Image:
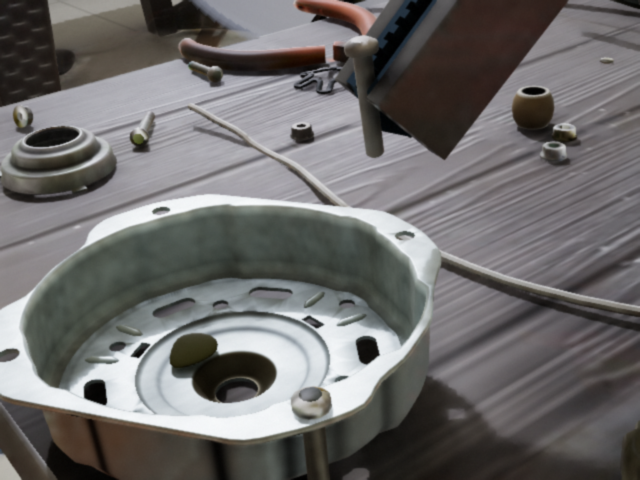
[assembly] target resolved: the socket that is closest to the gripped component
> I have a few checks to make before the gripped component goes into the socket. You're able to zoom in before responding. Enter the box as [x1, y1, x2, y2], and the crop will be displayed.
[230, 0, 500, 270]
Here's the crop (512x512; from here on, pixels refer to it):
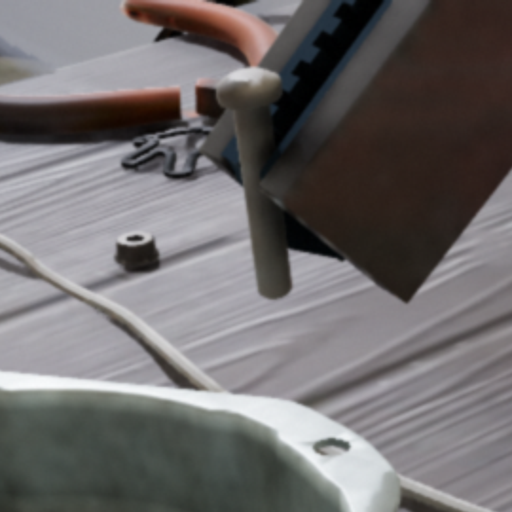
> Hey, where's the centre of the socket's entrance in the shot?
x=331, y=447
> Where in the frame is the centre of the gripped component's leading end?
x=275, y=293
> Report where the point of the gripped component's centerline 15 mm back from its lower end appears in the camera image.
x=260, y=177
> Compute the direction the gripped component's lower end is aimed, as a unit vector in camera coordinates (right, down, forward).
[0.15, 0.84, 0.53]
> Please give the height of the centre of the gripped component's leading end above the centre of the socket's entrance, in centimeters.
2.08
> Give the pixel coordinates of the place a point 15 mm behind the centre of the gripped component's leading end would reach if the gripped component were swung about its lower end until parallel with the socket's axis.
x=270, y=173
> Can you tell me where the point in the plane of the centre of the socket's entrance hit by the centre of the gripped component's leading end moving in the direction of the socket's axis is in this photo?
x=282, y=447
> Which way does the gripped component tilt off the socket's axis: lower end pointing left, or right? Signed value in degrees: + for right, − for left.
4
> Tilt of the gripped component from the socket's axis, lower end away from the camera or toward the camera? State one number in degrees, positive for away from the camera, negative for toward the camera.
4
